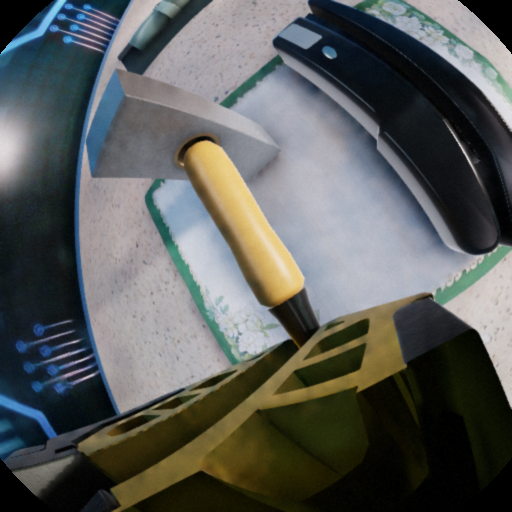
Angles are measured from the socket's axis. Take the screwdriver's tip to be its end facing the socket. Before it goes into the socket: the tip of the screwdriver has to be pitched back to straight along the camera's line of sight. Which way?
Away from the lens
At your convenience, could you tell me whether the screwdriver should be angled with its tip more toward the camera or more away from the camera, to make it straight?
Away
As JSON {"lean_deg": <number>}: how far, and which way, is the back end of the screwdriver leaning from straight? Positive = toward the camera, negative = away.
{"lean_deg": -3}
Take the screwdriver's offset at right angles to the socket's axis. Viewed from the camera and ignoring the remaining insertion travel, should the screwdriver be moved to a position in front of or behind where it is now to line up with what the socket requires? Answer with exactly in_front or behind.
behind
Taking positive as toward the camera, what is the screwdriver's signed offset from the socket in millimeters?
+6.8 mm
